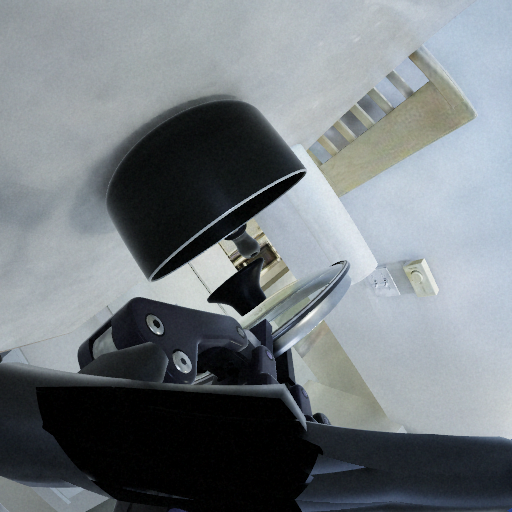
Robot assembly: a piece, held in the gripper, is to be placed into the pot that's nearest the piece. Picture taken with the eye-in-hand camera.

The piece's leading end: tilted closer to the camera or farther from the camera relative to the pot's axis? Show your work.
If it were straight, the piece would be seen about 94° from end-on
It's seen about 84° from end-on
Its back end leans 94 - 84 = 10° closer to the camera, so its leading end points farther from the camera
Answer: Farther
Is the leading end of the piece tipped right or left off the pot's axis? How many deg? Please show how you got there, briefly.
Leading end at (231, 276)
50 mm back along its center line: (266, 323)
If it were straight, that would be at (264, 322)
The difference has a component of 1.3 px right
At about 1.14 px/mm, that's 1.3 / 1.14 = 1.1 mm
Its back end leans asin(1.1 / 50) = 1° that way, so its leading end points left
Answer: 1° left
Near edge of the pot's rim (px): (228, 213)
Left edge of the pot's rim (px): (155, 281)
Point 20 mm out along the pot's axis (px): (242, 246)
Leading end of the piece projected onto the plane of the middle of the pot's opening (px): (207, 243)
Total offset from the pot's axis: 23.0 mm
